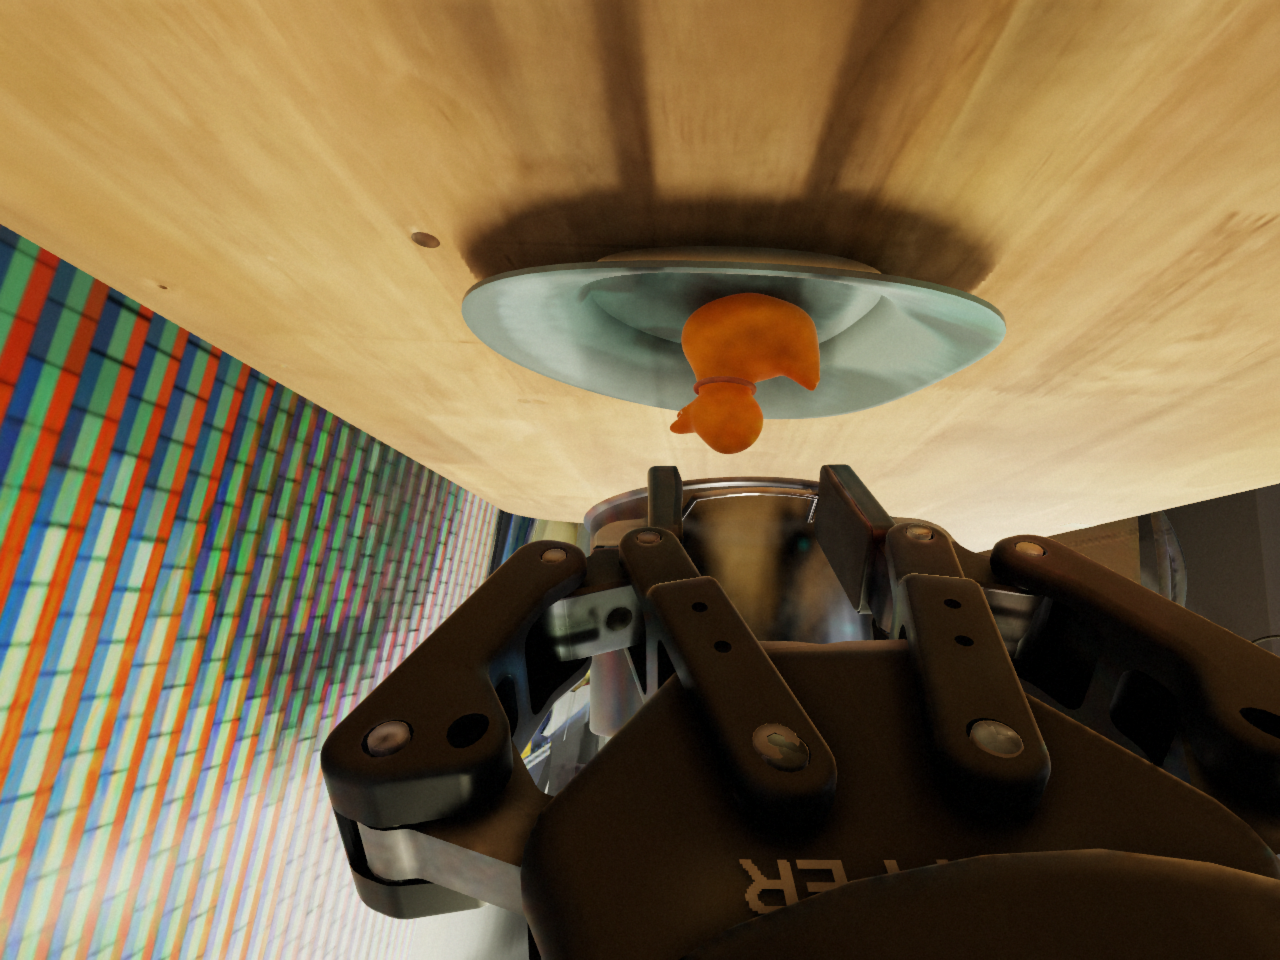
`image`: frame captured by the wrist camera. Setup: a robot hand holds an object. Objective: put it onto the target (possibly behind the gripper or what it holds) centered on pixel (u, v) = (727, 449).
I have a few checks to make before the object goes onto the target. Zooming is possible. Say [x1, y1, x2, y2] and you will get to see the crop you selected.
[570, 250, 1030, 710]
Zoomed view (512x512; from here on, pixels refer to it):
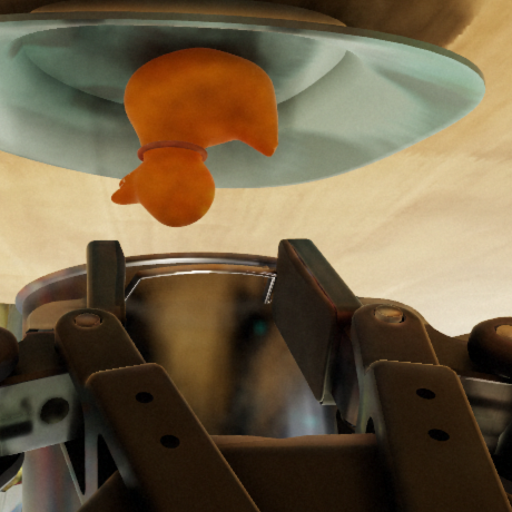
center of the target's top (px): [174, 222]
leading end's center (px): [169, 298]
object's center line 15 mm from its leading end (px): [172, 346]
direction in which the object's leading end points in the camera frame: [-0.02, -0.95, 0.31]
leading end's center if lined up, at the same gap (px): [170, 295]
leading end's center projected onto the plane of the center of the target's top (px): [174, 227]
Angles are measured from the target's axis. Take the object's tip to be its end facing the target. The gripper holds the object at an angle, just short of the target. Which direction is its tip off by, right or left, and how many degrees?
Left, 7 degrees
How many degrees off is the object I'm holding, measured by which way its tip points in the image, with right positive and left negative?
-7°
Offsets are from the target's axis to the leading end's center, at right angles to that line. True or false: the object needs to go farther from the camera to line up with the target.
False
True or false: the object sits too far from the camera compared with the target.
True
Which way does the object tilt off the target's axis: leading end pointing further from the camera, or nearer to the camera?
further
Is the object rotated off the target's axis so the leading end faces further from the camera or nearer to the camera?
further
